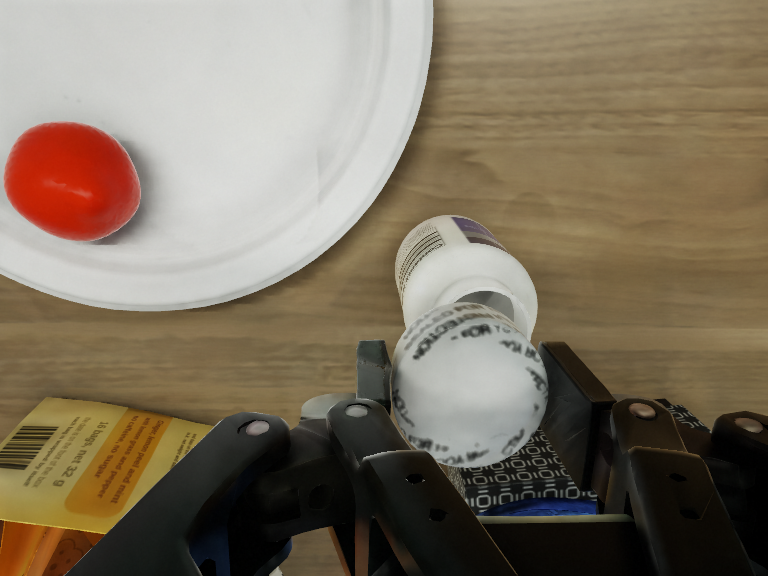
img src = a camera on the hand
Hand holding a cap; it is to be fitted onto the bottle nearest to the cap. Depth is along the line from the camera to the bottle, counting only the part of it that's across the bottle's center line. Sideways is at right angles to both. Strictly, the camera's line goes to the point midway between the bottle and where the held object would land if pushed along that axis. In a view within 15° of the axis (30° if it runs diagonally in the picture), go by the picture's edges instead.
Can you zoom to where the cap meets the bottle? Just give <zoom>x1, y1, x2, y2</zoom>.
<zoom>280, 200, 570, 490</zoom>
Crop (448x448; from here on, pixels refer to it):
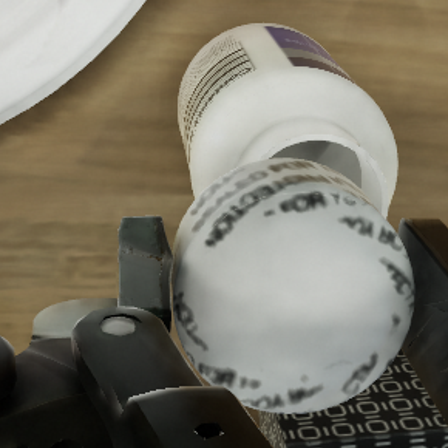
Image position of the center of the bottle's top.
(313, 206)
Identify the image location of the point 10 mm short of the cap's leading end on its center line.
(290, 285)
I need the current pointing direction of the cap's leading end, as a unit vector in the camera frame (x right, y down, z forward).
[-0.06, -0.27, 0.96]
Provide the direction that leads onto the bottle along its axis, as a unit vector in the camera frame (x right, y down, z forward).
[-0.04, -0.29, 0.96]
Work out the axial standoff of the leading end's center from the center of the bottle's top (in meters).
0.0295
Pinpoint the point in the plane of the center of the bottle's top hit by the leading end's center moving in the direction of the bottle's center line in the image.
(256, 201)
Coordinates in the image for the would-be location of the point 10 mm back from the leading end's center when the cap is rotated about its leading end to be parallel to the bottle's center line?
(289, 287)
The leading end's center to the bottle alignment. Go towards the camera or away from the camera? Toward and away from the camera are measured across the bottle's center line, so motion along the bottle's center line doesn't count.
Away
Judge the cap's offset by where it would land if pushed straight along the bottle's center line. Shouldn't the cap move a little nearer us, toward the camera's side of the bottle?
No
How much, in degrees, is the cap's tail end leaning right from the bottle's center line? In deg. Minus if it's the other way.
1
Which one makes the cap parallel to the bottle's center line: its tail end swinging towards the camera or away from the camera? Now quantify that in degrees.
1° away
